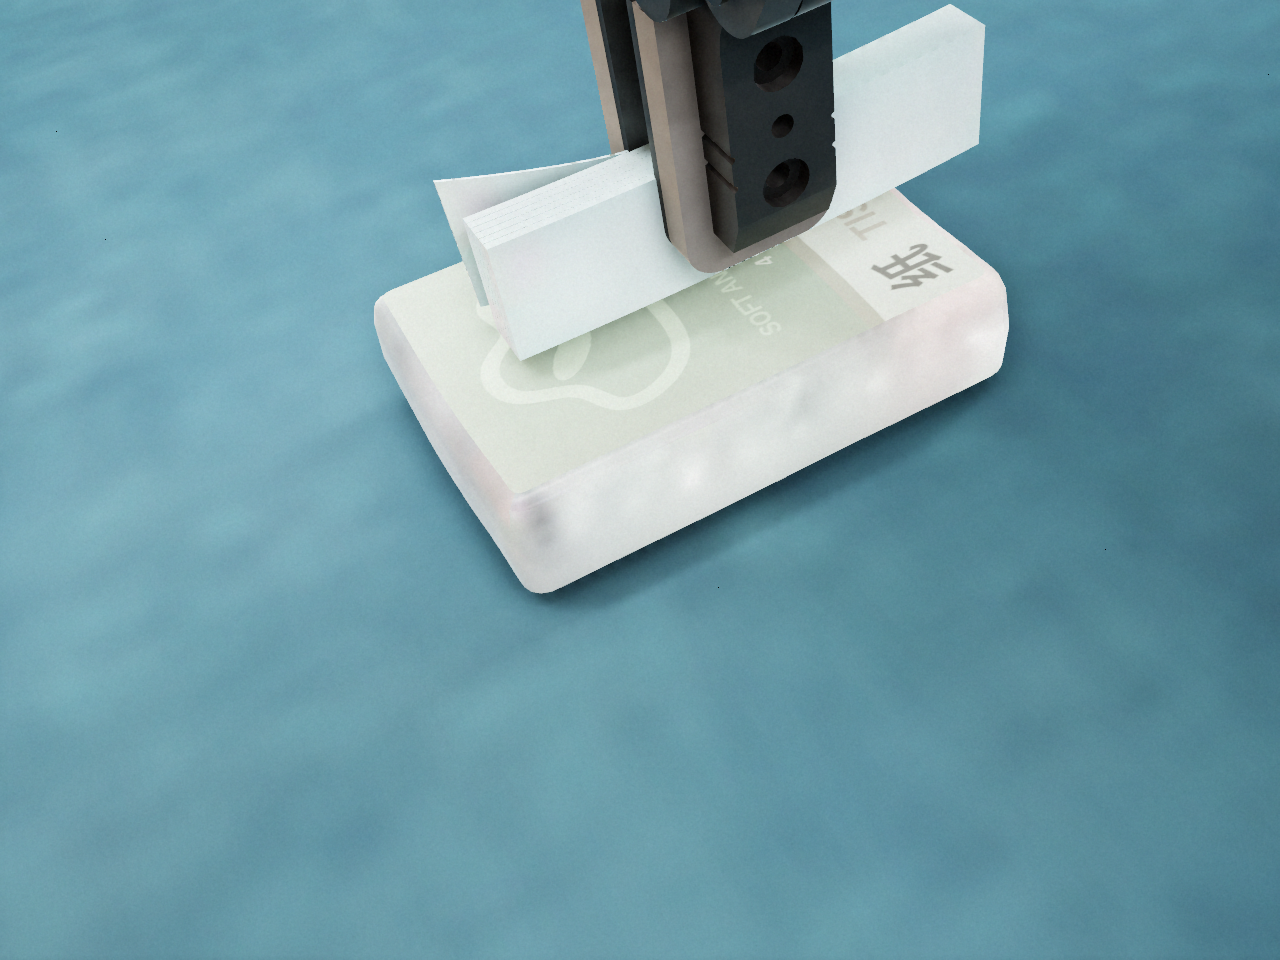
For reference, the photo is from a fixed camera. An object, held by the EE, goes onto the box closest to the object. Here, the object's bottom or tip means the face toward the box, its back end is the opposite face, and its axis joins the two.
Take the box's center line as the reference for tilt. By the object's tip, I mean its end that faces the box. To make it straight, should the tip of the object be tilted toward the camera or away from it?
The tip should be tilted 2° toward the camera.

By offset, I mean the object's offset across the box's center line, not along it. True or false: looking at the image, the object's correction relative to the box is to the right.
False

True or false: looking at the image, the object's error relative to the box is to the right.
True

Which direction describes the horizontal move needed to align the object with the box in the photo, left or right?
Left

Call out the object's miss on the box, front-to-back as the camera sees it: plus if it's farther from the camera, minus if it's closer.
+4.6 mm

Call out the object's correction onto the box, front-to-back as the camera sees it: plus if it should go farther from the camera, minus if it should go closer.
-4.6 mm

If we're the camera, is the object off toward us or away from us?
away from us
